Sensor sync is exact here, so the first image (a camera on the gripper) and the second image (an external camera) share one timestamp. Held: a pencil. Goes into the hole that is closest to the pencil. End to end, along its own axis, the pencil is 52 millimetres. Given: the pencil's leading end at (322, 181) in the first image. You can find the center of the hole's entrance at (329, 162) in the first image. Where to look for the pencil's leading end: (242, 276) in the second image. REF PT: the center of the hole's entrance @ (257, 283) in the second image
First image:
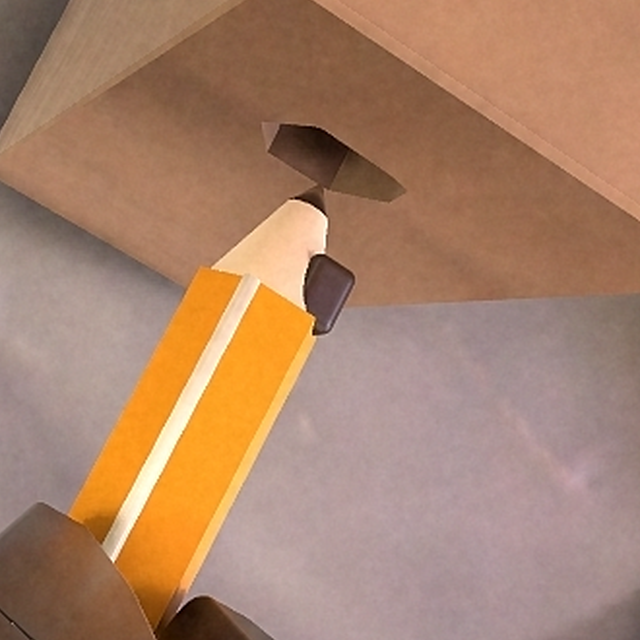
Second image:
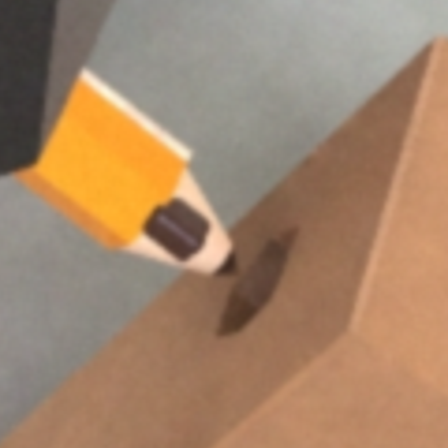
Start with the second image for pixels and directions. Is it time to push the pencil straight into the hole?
No. Tilt the pencil's rear end 4° down in the image, pivoting on its leading end. Then push it straight in.
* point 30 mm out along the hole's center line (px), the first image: (137, 544)
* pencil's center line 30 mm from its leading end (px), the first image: (125, 560)
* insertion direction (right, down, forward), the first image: [0.45, -0.89, 0.09]
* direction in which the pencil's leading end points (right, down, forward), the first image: [0.46, -0.87, 0.16]
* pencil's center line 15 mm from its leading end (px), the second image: (101, 167)
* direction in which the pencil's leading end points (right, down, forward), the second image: [0.75, 0.62, 0.25]
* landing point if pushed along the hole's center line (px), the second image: (256, 285)
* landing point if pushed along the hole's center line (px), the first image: (331, 164)
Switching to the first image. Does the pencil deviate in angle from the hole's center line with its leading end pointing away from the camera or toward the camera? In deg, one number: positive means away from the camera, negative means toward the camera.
4
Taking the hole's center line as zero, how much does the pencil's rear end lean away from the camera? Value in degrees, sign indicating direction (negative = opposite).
-4
